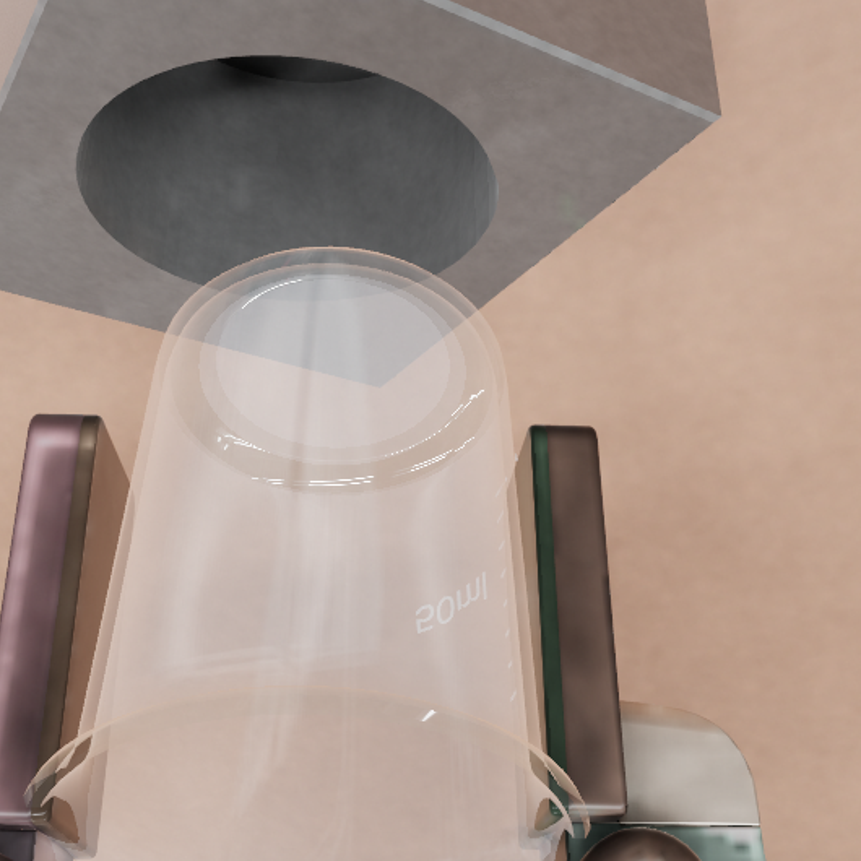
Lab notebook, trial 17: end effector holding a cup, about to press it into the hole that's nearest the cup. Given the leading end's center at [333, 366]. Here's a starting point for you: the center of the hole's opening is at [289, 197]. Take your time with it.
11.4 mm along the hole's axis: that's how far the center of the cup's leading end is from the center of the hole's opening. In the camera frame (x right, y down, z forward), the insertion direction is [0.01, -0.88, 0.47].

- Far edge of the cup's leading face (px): [324, 472]
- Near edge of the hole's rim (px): [292, 56]
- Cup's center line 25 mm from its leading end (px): [324, 521]
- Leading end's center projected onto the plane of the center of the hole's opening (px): [337, 289]
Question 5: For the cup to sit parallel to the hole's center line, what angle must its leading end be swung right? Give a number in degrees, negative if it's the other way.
-1
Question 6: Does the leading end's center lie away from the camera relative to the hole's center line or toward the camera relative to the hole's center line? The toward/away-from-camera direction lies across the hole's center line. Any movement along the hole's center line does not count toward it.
Away
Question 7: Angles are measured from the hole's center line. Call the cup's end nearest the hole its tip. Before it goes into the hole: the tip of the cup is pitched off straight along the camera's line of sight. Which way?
Away from the lens
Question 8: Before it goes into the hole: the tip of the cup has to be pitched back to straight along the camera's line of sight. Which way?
Toward the lens
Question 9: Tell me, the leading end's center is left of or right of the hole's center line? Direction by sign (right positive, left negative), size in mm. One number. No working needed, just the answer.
6.5
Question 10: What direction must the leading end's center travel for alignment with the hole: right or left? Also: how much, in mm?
Left, 6.5 mm
